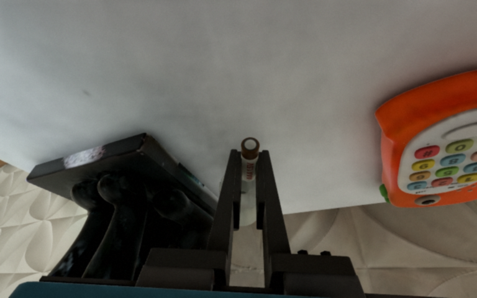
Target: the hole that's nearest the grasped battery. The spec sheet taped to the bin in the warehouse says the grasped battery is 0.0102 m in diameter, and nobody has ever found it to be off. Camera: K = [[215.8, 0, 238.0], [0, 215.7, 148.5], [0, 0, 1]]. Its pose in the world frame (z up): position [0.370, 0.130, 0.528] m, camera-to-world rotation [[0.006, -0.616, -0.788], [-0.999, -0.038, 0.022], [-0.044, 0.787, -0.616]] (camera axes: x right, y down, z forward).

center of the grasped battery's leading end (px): (248, 175)
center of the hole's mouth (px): (242, 186)
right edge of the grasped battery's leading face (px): (255, 175)
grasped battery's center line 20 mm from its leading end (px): (249, 162)
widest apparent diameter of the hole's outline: 15 px
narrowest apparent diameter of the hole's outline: 13 px
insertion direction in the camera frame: [-0.01, 0.62, 0.79]
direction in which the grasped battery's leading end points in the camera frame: [0.02, 0.49, 0.87]
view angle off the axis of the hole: 28 deg
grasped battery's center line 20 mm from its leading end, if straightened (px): (249, 158)
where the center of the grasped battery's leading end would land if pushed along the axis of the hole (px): (247, 183)
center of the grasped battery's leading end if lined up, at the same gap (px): (242, 179)
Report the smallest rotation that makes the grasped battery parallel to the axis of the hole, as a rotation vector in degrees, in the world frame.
[0, 9, -1]
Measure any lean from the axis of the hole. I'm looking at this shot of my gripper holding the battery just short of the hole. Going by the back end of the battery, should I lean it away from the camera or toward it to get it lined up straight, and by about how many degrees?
Away from the camera, 9°
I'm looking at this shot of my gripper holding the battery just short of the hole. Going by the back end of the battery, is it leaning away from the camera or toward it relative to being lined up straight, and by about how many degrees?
Toward the camera, 9°
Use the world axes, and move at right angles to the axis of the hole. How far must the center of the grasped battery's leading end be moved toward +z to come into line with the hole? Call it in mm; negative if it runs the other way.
+3.5
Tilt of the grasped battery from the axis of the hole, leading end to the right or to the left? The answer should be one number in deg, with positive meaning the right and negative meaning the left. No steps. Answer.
+1
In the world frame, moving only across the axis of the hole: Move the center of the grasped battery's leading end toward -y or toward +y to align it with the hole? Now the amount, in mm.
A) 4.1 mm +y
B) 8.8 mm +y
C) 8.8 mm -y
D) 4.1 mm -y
A
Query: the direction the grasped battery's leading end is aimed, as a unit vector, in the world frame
[-0.99, -0.02, -0.15]
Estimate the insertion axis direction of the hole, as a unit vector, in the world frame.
[-1.00, 0.00, 0.00]
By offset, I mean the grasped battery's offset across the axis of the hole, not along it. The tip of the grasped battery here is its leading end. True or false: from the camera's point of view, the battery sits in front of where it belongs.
False
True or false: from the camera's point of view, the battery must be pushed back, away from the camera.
False
